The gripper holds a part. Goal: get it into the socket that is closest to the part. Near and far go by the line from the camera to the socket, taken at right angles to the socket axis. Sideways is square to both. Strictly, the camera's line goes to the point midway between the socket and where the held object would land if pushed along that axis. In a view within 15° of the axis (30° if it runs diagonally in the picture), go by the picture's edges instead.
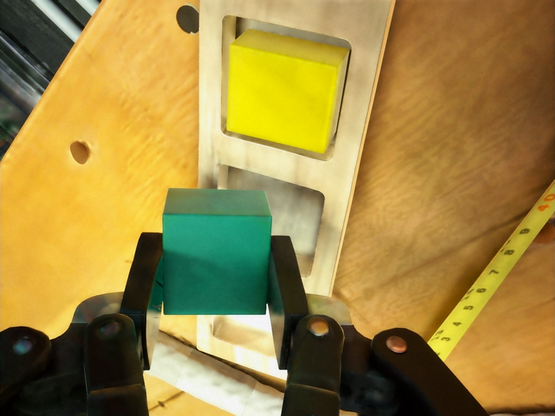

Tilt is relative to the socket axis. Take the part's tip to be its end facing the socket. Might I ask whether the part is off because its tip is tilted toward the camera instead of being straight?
No
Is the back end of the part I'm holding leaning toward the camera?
Yes.
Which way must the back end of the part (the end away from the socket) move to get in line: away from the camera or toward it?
Away from the camera
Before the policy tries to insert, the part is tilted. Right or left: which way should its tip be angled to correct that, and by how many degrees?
Right, 15 degrees
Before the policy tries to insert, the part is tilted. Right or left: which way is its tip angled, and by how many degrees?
Left, 15 degrees
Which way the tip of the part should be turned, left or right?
It should be turned to the right.
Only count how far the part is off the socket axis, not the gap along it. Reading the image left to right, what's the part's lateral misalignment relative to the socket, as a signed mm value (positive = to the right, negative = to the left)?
-12.2 mm
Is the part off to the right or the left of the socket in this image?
The left
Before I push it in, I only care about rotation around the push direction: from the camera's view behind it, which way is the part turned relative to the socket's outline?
Counterclockwise
